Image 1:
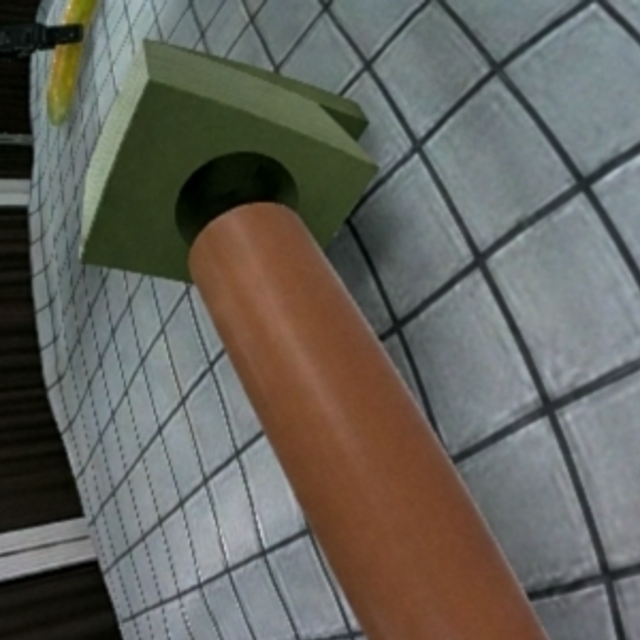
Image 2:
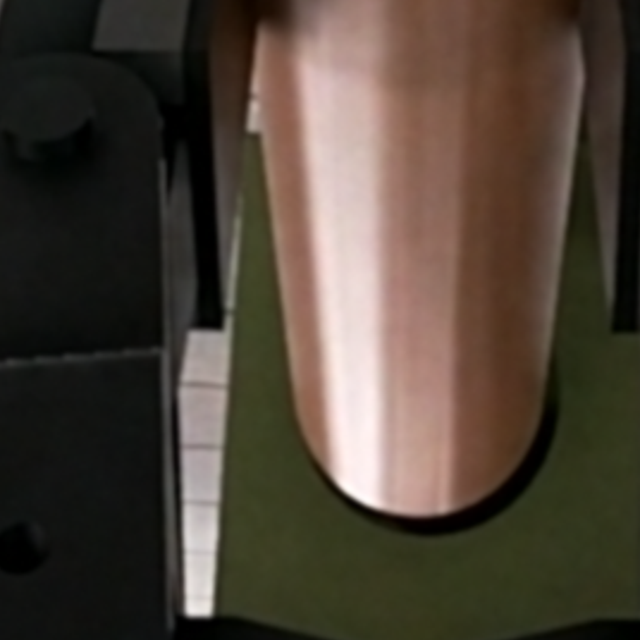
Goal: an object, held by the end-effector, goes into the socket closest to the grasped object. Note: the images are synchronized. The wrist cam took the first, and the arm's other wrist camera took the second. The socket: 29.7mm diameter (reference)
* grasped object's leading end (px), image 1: (245, 247)
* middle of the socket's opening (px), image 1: (237, 208)
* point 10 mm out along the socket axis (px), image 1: (245, 227)
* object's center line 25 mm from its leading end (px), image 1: (291, 331)
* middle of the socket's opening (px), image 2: (427, 391)
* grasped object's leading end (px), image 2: (418, 388)
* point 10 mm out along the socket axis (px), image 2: (415, 383)
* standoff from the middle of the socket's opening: 17.5 mm
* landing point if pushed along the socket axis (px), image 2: (438, 401)
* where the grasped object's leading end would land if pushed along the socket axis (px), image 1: (231, 211)
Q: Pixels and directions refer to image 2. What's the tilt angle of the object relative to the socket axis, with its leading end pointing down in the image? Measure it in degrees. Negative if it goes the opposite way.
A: 13
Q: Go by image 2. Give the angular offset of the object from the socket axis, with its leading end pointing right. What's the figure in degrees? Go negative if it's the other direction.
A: -7
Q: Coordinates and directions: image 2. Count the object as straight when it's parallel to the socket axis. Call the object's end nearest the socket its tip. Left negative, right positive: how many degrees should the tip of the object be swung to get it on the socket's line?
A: 7°
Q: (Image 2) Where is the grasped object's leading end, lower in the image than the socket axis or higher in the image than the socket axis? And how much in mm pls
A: 1.0 mm lower
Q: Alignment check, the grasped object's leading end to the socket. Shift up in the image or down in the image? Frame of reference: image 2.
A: up
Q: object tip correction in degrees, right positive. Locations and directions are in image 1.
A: 5
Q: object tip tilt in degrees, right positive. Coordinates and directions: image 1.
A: -5
